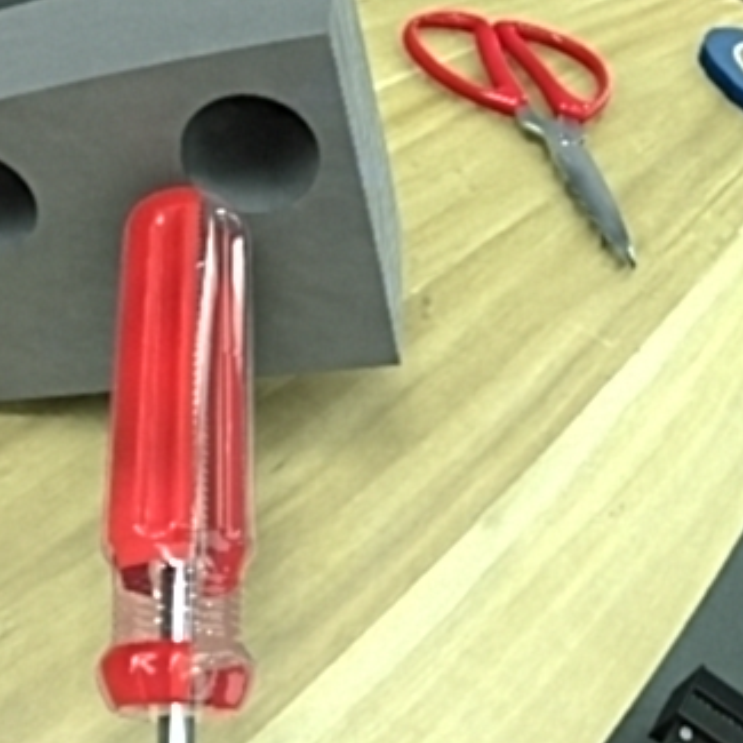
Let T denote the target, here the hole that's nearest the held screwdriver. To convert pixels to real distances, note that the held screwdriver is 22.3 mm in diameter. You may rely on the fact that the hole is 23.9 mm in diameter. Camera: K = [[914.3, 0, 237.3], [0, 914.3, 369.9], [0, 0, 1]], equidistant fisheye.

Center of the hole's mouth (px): (249, 155)
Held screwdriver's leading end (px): (187, 216)
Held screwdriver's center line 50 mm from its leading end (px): (179, 478)
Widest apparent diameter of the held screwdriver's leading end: 105 px
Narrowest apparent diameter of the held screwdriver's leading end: 67 px
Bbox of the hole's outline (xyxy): [179, 94, 320, 212]
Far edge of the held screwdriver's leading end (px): (178, 248)
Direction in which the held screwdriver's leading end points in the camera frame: [-0.01, -0.86, 0.51]
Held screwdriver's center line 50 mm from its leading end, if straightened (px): (125, 433)
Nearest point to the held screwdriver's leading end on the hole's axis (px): (248, 161)
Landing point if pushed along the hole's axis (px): (189, 210)
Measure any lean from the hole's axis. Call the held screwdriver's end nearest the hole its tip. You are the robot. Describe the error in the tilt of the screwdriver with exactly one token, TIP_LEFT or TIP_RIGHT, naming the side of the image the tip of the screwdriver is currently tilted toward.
TIP_LEFT
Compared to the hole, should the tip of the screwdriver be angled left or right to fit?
Right.
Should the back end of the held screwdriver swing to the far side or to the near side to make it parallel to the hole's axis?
Near side
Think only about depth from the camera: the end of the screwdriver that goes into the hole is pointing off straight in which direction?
Toward the camera
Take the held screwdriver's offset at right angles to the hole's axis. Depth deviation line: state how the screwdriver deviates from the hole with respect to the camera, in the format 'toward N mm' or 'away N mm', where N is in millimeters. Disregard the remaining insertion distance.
away 14.5 mm
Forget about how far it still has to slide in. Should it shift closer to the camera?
Yes
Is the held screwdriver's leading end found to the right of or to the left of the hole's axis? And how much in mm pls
Left, 7.6 mm
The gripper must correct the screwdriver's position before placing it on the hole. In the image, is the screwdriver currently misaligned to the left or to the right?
To the left
